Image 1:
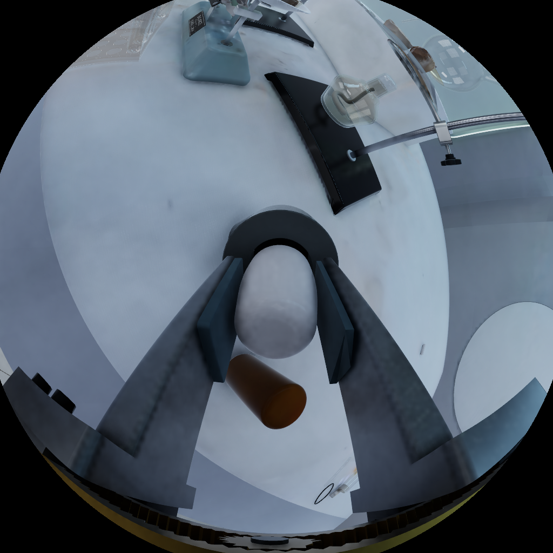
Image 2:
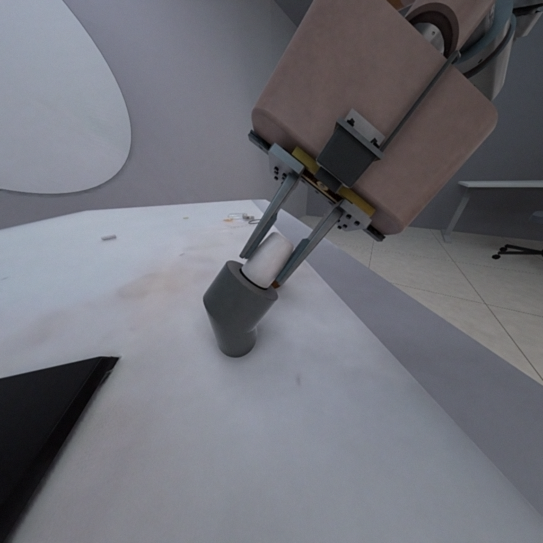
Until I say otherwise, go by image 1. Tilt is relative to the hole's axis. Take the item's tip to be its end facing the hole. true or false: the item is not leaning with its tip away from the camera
false
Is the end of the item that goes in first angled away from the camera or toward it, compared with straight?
away
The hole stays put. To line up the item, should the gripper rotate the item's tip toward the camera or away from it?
Rotate the tip 2° toward the camera.
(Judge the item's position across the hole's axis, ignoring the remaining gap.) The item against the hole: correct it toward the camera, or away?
toward the camera
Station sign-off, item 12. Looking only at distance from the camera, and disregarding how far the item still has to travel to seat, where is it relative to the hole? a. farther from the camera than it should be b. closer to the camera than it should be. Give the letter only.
a
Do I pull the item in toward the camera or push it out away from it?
Pull it in toward the camera, 2.2 mm.
